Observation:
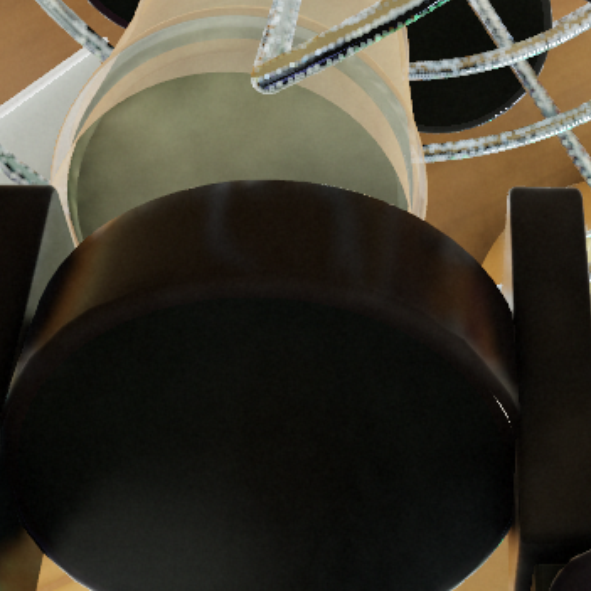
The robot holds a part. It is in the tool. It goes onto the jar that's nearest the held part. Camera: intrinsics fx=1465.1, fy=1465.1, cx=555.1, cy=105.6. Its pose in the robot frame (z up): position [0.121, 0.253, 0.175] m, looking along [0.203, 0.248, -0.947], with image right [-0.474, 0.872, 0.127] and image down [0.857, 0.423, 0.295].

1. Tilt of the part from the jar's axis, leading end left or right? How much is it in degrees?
0 deg
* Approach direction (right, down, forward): [-0.13, -0.30, 0.95]
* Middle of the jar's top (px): (239, 205)
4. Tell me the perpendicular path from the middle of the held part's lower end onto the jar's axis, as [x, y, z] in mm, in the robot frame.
[2.0, -6.6, 0.0]
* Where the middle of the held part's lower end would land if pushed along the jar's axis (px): (298, 213)
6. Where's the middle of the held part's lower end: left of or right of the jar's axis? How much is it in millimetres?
6.9 mm right
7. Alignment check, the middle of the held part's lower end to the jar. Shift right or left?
Left
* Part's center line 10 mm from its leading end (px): (270, 454)
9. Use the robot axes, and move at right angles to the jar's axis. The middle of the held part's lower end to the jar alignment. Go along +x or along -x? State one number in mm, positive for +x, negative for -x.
2.0
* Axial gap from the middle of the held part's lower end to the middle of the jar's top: 40.3 mm
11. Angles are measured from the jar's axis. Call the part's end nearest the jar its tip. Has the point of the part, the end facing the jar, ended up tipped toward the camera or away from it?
Toward the camera
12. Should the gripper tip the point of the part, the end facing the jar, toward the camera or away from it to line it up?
Away from it
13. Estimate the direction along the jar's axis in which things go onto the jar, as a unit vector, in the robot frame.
[0.00, 0.00, -1.00]
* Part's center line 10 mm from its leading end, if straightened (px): (275, 427)
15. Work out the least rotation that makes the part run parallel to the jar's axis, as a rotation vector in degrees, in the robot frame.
[5, -16, 0]
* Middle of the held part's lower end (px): (281, 373)
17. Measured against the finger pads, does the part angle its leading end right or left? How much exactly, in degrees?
1 deg right
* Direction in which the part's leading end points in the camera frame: [-0.06, -0.55, 0.83]
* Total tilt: 17 deg
